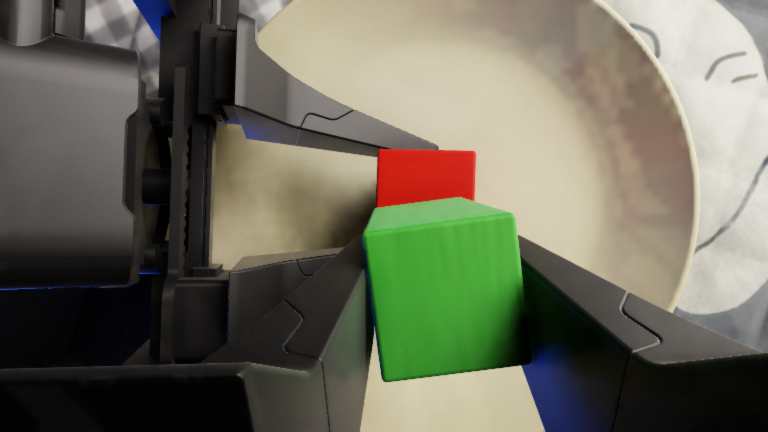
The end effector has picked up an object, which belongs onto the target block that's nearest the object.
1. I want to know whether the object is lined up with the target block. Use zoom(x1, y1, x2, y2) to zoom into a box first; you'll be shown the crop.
zoom(290, 110, 580, 400)
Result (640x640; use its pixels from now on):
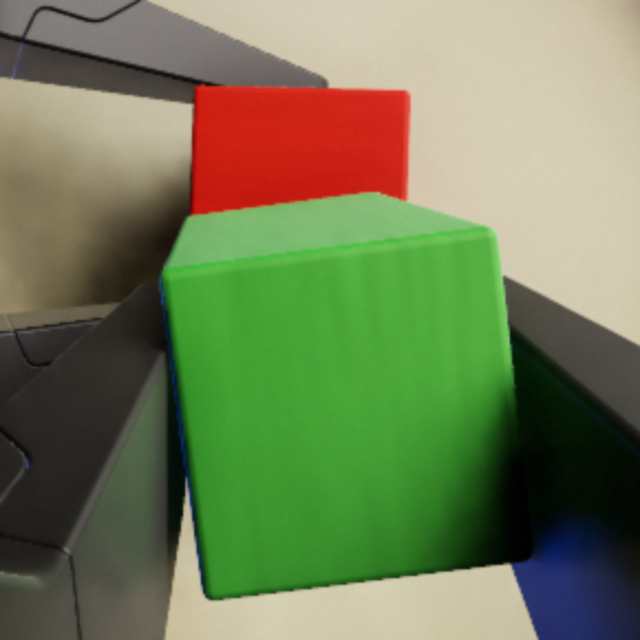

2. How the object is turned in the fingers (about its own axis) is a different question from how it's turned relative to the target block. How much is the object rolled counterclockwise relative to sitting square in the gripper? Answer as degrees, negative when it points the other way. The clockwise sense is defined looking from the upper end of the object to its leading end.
6

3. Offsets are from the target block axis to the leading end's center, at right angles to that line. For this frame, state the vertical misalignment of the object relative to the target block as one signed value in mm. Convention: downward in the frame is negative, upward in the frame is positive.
-15 mm

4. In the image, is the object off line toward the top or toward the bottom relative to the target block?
Toward the bottom

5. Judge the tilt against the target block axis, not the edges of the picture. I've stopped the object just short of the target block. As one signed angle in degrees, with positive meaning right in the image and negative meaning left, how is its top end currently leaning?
6°

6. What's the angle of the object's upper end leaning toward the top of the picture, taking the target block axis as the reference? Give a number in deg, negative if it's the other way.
-5

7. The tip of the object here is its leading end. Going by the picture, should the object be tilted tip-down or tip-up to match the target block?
tip-down

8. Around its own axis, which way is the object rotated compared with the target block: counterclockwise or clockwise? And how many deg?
9 degrees counterclockwise

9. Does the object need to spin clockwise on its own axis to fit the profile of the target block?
yes

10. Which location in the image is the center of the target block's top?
(297, 195)

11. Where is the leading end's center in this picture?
(293, 301)

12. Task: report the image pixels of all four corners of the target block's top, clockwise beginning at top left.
(191, 83), (412, 87), (404, 310), (184, 302)

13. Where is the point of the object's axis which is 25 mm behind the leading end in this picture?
(307, 331)

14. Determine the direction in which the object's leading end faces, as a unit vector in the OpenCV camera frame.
[0.01, -0.08, 1.00]

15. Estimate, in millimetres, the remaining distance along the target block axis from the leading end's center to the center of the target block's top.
Can't tell exactly from nearly end-on: roughly 0 to 8 mm. A look from the side would help.

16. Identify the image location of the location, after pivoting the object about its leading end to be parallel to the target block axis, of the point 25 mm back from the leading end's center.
(284, 313)

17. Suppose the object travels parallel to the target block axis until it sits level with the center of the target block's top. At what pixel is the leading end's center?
(294, 299)

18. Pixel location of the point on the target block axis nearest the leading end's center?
(295, 194)
